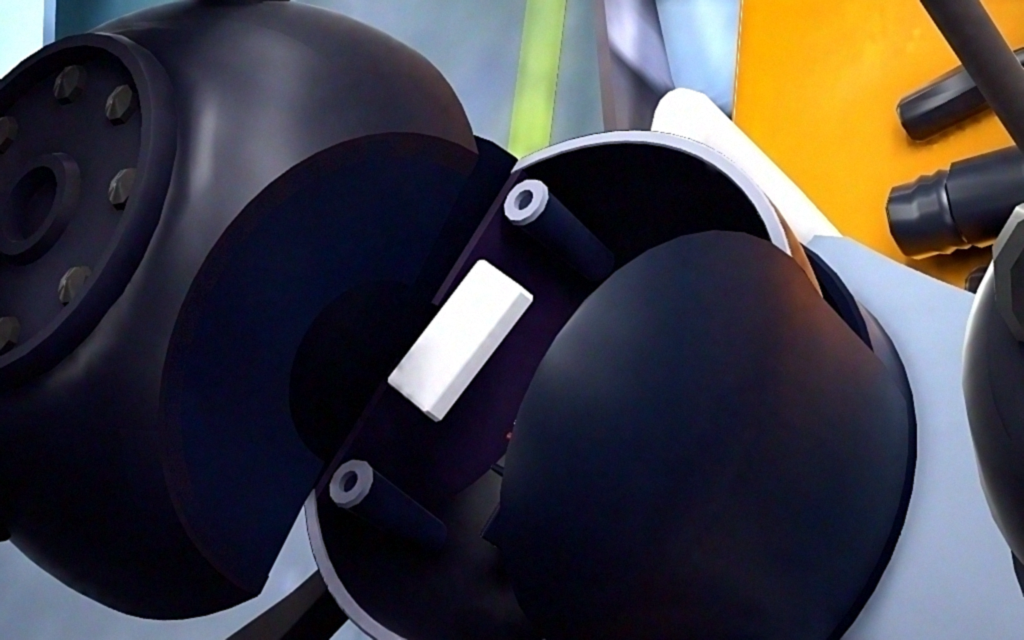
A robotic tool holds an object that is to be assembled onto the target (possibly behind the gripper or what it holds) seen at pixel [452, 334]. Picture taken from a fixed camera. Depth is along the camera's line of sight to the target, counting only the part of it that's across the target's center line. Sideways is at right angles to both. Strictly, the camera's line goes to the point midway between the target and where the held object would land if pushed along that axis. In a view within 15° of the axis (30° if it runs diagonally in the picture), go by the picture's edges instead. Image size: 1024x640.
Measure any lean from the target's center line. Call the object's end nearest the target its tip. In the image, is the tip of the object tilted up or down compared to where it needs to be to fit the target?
up

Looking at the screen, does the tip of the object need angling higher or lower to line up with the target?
Lower

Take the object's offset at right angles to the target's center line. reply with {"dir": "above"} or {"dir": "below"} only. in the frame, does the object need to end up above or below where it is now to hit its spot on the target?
{"dir": "above"}
